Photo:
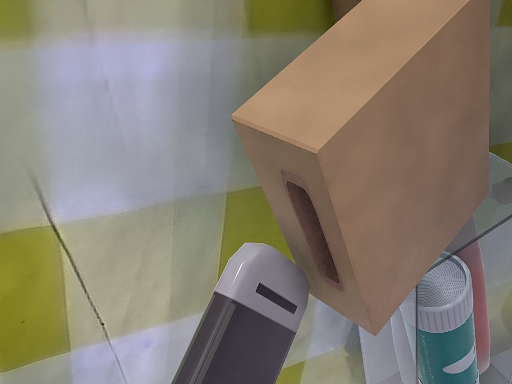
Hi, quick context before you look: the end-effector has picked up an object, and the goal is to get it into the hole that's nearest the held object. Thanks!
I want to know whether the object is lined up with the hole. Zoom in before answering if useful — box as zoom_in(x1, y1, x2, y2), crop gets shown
zoom_in(110, 104, 390, 384)
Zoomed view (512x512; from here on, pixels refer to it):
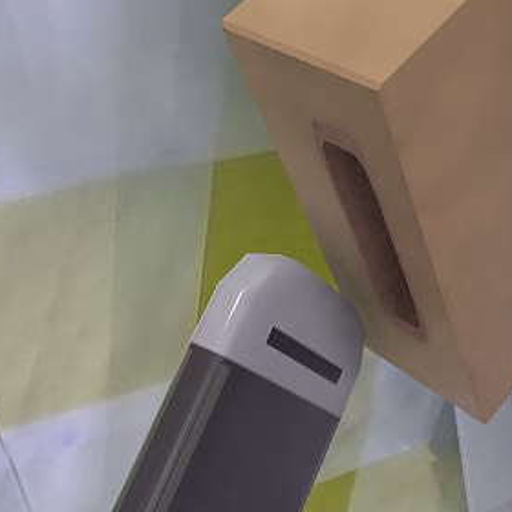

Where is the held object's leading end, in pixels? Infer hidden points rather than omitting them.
(317, 281)

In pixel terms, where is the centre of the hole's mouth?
(375, 243)

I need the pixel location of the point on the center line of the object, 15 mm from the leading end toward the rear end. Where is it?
(270, 389)

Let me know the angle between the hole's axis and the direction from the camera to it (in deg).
69.2

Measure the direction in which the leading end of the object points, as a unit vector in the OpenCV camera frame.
[0.41, -0.88, 0.24]

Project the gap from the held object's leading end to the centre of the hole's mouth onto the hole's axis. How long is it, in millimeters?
5 mm

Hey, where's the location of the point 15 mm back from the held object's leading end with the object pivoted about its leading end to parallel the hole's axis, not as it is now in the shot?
(238, 365)

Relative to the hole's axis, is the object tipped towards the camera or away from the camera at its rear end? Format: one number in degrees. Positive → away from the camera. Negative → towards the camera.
7.8

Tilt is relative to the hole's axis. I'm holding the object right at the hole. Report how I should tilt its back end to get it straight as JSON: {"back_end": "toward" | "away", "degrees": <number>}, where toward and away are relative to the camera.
{"back_end": "toward", "degrees": 7.8}

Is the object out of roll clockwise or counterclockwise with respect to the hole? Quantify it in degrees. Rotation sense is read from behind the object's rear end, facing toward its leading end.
0.5° counterclockwise

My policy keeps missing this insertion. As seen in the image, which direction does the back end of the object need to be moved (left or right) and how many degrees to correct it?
Left, 19.3 degrees

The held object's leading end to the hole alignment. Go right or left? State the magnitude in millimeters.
2 mm right

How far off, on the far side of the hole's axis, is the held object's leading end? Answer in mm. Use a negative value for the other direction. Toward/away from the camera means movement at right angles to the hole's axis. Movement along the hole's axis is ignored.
10
